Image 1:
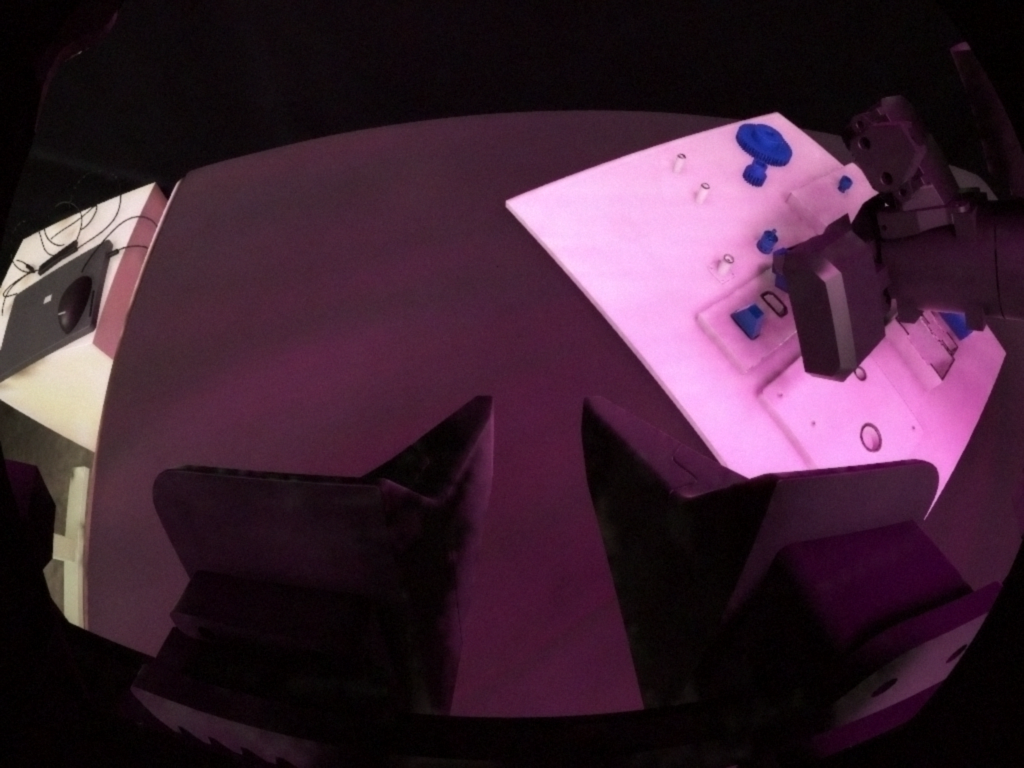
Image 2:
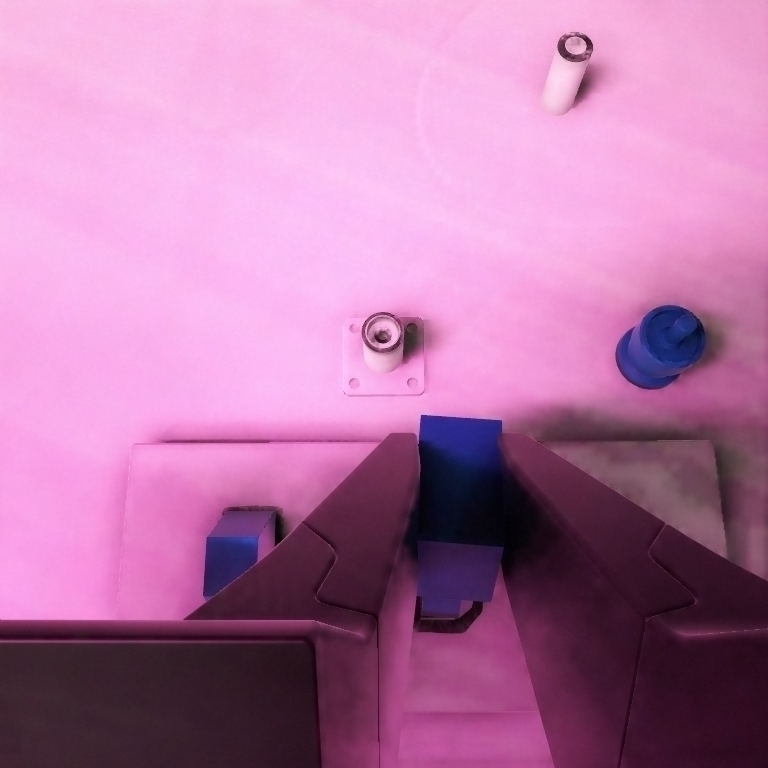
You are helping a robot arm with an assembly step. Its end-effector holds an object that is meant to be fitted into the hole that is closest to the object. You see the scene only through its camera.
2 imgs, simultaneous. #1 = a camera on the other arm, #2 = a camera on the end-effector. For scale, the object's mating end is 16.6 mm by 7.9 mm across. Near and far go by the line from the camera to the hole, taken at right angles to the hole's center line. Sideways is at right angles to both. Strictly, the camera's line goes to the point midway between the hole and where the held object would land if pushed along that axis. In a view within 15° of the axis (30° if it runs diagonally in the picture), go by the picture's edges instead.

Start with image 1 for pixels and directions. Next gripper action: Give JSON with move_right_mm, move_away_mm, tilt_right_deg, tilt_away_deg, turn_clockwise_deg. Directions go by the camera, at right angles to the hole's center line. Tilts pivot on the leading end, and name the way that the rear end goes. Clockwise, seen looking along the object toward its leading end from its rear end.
{"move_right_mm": -0.2, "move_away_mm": 0.9, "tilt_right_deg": 26, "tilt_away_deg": -5, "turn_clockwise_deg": -5}
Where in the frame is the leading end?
[786, 289]
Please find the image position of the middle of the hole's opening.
[775, 303]
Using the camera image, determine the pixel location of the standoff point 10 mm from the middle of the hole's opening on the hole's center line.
[781, 295]
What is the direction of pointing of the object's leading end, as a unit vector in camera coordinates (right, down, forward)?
[0.23, 0.73, 0.64]
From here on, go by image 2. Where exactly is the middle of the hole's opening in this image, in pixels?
[444, 569]
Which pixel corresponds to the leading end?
[448, 569]
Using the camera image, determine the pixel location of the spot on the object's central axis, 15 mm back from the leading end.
[454, 520]
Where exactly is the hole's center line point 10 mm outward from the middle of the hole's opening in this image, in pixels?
[449, 568]
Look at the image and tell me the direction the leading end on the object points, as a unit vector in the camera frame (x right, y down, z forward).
[0.01, 0.67, 0.74]
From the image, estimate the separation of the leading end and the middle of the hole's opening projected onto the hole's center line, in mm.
19
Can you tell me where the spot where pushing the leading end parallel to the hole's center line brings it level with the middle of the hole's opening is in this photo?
[440, 571]
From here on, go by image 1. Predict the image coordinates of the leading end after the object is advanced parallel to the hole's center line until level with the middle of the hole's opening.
[775, 304]
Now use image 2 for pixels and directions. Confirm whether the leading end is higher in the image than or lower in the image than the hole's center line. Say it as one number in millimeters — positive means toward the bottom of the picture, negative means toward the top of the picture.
0
